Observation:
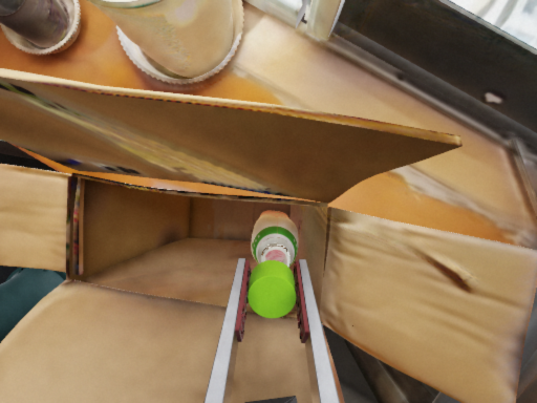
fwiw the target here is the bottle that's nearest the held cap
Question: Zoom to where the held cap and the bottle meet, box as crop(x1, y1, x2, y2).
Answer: crop(210, 220, 320, 330)
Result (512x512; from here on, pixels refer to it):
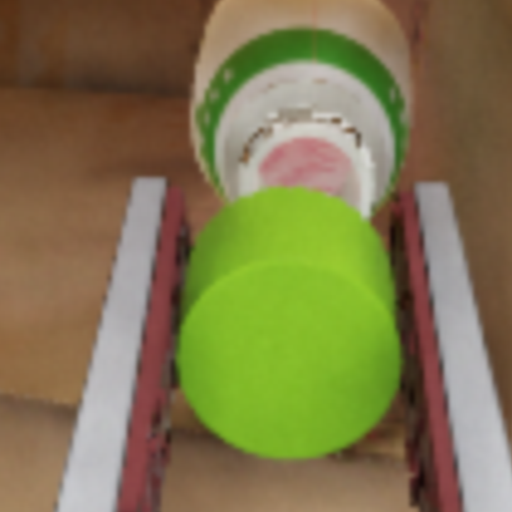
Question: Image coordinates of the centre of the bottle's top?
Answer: (306, 191)
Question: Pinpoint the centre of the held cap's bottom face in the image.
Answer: (289, 281)
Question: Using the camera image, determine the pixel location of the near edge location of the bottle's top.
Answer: (304, 124)
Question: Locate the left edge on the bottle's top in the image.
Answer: (240, 193)
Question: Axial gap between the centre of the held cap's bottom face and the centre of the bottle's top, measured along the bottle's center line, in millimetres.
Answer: 26 mm
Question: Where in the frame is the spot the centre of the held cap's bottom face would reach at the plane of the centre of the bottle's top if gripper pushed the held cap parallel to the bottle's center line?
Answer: (288, 208)
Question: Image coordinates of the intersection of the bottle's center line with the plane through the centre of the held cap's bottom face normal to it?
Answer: (311, 260)
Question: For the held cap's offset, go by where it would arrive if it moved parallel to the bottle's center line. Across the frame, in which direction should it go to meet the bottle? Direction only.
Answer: right
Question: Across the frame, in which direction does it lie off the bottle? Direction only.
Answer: left
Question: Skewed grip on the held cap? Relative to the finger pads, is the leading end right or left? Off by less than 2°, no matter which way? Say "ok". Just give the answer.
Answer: ok
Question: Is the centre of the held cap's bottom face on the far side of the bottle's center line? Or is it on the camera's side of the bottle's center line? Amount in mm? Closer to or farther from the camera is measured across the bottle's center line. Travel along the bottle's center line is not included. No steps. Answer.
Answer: far side, 3 mm
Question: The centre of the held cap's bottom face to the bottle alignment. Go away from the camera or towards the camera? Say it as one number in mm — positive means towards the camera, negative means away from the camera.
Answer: 3
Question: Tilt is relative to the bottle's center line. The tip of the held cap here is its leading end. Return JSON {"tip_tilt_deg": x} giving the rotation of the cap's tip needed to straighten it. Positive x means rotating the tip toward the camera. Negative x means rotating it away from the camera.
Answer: {"tip_tilt_deg": -8}
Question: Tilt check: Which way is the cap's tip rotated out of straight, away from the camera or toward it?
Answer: The tip is rotated 8° toward the camera.
